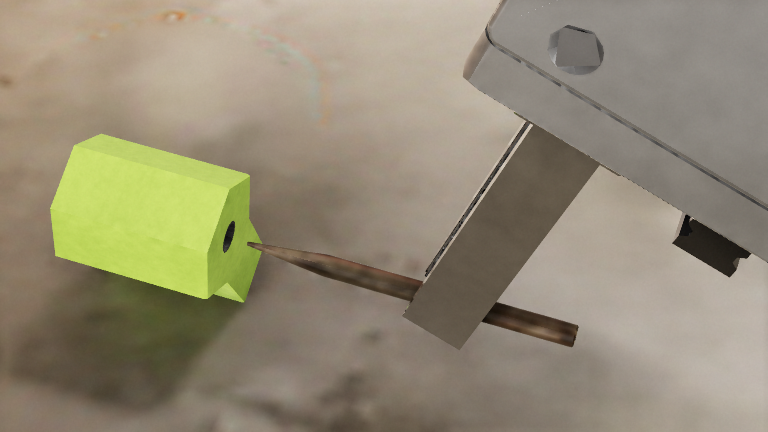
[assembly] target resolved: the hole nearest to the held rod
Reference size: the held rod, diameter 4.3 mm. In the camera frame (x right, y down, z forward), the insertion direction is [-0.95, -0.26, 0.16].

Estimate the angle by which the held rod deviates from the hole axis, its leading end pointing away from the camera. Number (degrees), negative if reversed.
+1
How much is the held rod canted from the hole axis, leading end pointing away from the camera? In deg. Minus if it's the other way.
+1
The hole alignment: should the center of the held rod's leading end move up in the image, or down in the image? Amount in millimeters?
up, 0.3 mm
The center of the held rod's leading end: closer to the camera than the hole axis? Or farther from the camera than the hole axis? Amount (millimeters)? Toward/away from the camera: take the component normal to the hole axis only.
closer, 2.9 mm
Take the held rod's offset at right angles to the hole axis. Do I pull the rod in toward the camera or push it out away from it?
Push it out away from the camera, 2.9 mm.
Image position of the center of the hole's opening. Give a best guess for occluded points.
(229, 236)
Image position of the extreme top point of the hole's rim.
(233, 222)
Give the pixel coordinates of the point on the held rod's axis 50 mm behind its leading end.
(497, 314)
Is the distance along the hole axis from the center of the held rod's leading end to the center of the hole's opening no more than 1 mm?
no
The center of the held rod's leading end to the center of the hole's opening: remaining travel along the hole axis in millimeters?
4.7 mm
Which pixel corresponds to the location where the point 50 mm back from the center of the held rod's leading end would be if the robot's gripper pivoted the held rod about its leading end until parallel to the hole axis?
(497, 314)
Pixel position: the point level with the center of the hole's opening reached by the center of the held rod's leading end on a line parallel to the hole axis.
(224, 237)
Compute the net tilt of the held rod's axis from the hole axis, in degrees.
1°
